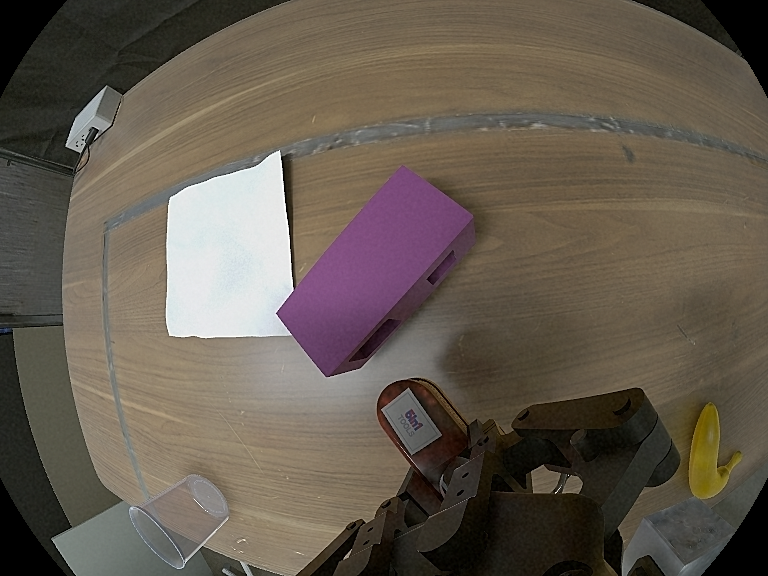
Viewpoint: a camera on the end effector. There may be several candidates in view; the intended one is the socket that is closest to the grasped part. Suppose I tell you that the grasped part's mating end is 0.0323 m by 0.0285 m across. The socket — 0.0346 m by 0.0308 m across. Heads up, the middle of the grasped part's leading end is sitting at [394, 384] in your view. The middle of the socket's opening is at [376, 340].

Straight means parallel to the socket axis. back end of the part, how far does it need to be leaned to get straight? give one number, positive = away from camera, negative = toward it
+4°

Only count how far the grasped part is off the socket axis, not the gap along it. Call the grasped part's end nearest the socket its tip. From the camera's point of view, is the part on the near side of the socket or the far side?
The near side.

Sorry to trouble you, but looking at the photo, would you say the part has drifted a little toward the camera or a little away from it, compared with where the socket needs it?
toward

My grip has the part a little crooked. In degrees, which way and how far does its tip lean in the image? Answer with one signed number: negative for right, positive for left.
-5°

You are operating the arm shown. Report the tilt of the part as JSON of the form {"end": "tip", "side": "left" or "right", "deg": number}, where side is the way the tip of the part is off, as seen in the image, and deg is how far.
{"end": "tip", "side": "right", "deg": 5}

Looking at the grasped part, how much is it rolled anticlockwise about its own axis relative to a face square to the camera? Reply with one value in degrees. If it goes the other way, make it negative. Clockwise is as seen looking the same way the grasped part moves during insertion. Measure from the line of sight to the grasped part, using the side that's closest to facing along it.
18
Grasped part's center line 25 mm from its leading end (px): [423, 420]
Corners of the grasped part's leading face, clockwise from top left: [375, 394], [394, 378], [410, 375], [393, 389]
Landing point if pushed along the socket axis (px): [361, 348]
